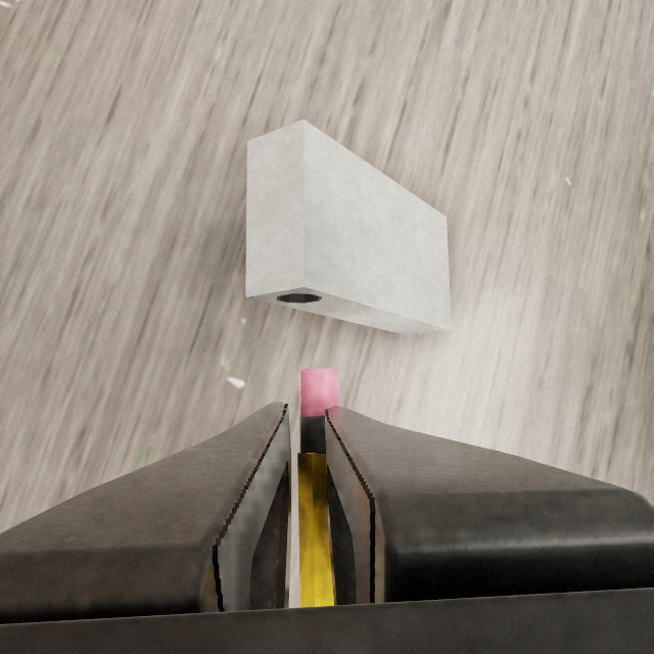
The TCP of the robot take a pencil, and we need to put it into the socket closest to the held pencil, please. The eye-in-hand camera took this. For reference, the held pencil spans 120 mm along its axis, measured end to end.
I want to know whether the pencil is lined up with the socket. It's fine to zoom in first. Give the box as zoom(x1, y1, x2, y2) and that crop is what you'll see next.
zoom(160, 210, 490, 540)
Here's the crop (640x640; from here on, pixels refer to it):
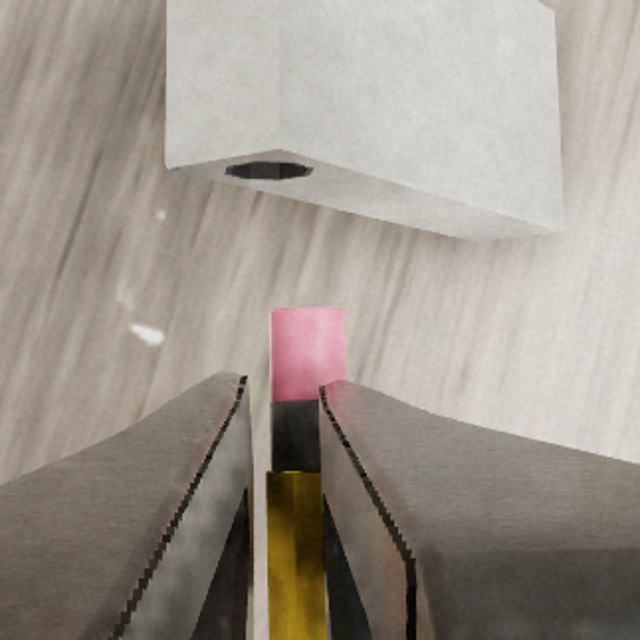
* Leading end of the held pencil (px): (306, 309)
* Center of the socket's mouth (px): (268, 171)
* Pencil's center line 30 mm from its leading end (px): (313, 614)
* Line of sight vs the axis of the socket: 78 degrees
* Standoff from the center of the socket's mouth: 16.3 mm
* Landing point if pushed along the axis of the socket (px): (304, 155)
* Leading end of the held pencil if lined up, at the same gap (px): (269, 316)
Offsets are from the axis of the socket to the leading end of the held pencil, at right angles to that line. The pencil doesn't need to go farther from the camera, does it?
Yes, it does.
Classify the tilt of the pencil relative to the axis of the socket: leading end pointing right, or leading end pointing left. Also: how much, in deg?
Left, 1 degree
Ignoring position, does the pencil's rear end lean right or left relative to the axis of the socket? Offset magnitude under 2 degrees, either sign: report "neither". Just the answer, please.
neither
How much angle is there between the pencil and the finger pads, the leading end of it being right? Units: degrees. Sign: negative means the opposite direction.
0
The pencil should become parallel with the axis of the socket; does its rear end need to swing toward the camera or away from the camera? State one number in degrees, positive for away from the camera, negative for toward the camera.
1
